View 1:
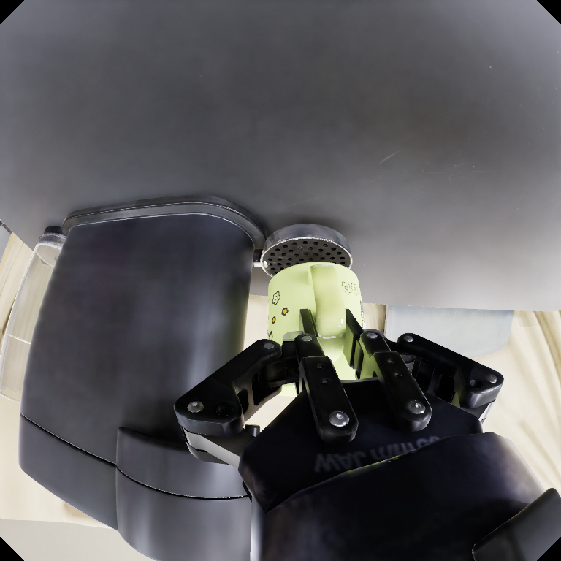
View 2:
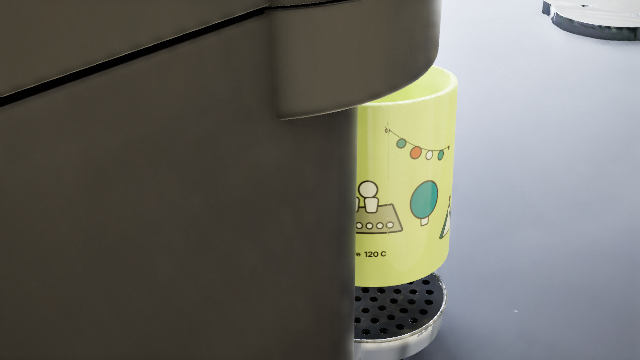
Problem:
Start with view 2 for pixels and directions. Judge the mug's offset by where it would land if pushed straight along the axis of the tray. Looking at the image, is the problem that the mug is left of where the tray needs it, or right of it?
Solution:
It's right of it.
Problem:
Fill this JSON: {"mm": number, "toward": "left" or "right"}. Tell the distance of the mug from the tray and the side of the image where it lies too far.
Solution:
{"mm": 4.5, "toward": "right"}
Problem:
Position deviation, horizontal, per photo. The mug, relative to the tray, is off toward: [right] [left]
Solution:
Right
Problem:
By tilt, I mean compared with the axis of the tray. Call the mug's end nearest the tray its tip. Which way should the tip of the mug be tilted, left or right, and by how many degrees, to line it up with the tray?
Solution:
Left, 1.8 degrees
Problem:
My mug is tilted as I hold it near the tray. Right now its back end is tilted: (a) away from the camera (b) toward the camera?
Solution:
a
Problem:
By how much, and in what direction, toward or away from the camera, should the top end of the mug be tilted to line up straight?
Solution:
5.2° toward the camera
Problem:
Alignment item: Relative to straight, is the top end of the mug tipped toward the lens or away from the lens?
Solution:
The top end is tipped 5.2° away from the lens.
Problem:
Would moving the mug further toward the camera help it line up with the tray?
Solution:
Yes
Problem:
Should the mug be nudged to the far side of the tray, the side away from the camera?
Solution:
No
